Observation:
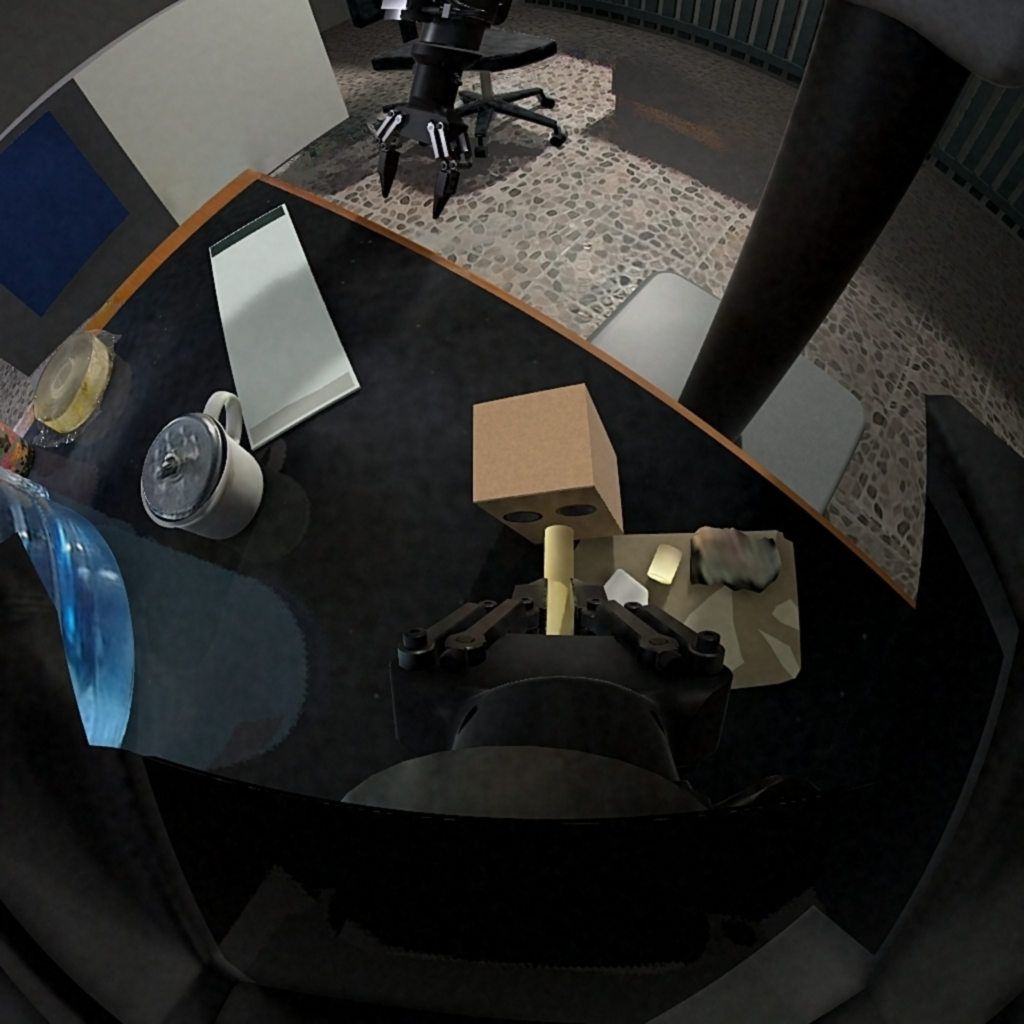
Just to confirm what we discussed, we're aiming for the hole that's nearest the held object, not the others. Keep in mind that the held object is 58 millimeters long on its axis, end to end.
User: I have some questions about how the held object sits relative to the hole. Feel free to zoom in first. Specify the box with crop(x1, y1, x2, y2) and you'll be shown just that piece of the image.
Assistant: crop(480, 470, 640, 630)
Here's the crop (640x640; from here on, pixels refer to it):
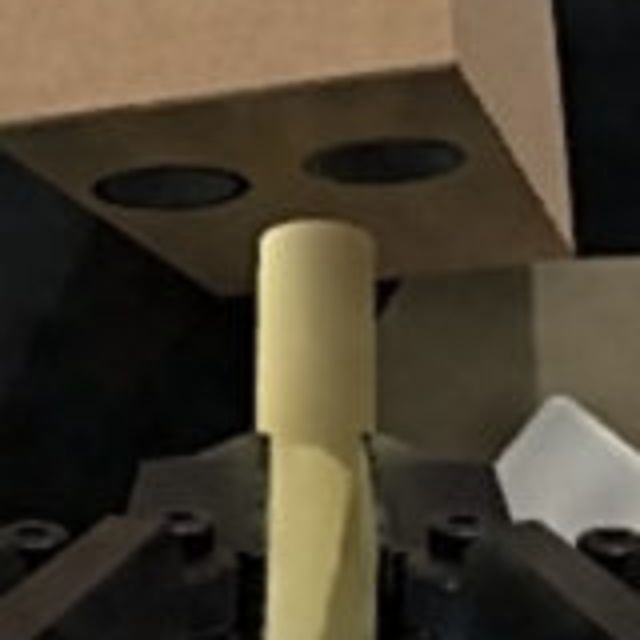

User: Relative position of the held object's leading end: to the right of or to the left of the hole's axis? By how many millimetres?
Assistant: 8.9 mm left

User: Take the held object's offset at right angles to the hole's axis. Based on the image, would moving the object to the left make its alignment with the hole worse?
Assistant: Yes

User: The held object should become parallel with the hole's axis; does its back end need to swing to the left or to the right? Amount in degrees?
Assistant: 3° right

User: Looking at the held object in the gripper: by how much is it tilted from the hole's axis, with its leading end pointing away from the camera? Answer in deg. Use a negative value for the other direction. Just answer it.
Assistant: 8

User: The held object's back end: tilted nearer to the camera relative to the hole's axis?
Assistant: Yes
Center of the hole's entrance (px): (384, 162)
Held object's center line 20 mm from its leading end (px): (315, 396)
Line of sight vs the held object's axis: 68°
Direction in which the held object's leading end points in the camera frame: [0.04, -0.91, 0.40]
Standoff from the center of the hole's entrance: 9.6 mm
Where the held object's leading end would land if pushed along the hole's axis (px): (313, 167)
